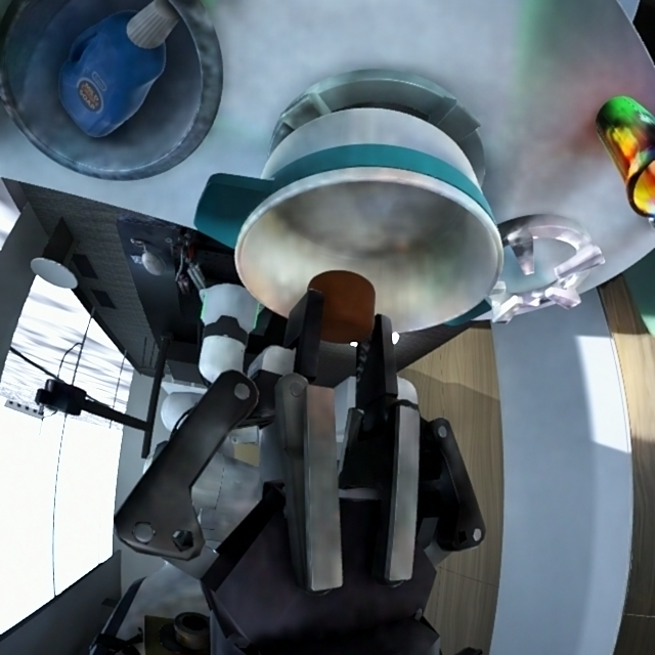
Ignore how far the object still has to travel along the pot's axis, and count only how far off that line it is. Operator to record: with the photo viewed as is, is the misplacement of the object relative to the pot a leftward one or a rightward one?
Leftward

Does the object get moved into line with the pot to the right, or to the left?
right

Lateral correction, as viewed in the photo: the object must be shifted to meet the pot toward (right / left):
Right

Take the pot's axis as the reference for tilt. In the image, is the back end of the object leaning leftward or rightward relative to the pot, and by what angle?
Leftward, 3.2°

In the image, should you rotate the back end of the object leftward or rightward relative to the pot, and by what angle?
Rightward, 3.2°

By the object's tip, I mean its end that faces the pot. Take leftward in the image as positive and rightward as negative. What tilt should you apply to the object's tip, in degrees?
3.2°
